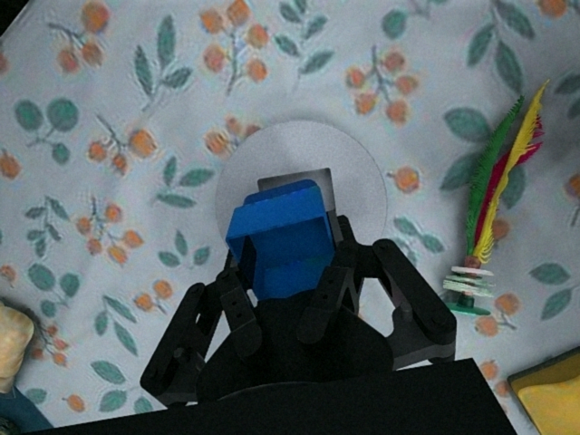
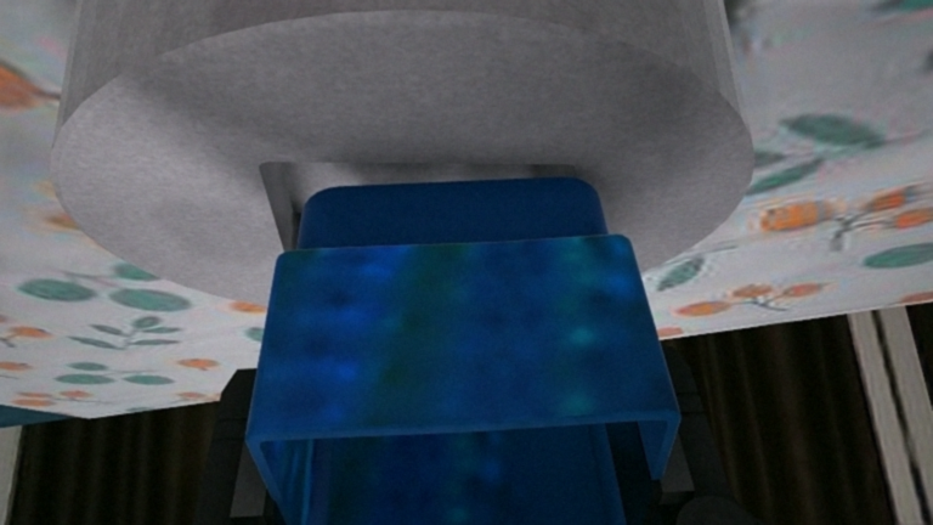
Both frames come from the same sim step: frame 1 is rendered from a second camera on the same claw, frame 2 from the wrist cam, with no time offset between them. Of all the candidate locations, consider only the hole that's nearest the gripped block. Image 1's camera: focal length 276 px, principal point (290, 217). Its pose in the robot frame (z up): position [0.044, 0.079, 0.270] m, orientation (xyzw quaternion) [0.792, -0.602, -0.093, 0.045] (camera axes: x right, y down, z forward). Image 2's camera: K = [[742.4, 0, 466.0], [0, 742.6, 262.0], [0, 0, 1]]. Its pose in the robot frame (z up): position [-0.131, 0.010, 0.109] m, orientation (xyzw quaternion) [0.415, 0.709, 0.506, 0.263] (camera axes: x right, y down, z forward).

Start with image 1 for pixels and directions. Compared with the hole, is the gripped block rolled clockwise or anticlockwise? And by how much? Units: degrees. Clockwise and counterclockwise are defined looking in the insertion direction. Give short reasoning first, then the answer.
Across its leading end, its midline runs from (253, 227) to (324, 209)
Matched to the hole, that would run from (252, 224) to (324, 212)
So it's rolled about 6° anticlockwise
So: 6° anticlockwise
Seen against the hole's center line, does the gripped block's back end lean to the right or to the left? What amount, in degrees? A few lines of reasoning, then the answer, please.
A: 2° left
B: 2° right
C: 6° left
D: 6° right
Leading end at (288, 218)
50 mm back along its center line: (289, 260)
If it were straight, that would be at (280, 233)
The difference has a component of 8.1 px to the right
At about 1.58 px/mm, that's 8.1 / 1.58 = 5.1 mm
Its back end leans asin(5.1 / 50) = 6° that way, so its leading end points to the left
So: D
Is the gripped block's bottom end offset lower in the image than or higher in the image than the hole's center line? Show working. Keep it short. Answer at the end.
Leading end at (288, 218), hole at (298, 210)
Gap along the axis ≈ 14.6 mm
Pushed straight in, it lands at (290, 215)
Its miss has a component of 5.6 px toward the bottom of the picture
Scale that way ≈ 1.17 px/mm
Offset = 5.6 / 1.17 = 4.8 mm
So: lower
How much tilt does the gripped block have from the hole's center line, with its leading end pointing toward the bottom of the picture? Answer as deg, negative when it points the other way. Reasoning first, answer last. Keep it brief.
Leading end at (288, 218)
50 mm back along its center line: (289, 260)
If it were straight, that would be at (280, 233)
The difference has a component of 28.4 px toward the bottom of the picture
At about 1.53 px/mm, that's 28.4 / 1.53 = 18.6 mm
Its back end leans asin(18.6 / 50) = 22° that way, so its leading end points toward the top of the picture
So: -22
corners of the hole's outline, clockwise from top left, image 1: (256, 179), (330, 167), (340, 240), (269, 249)
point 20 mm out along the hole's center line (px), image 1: (297, 214)
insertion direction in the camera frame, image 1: [0.09, -0.18, 0.98]
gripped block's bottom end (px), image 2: (454, 283)
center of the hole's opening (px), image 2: (415, 227)
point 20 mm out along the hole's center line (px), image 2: (417, 312)
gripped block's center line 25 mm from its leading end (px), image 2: (459, 379)
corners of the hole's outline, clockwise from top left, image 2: (255, 160), (581, 164), (522, 273), (291, 274)
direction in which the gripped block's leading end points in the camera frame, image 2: [-0.05, -0.73, 0.68]
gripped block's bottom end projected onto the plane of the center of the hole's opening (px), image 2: (451, 221)
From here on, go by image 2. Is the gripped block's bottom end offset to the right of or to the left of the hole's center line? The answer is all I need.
right
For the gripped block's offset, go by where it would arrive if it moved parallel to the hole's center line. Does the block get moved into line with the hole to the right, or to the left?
left
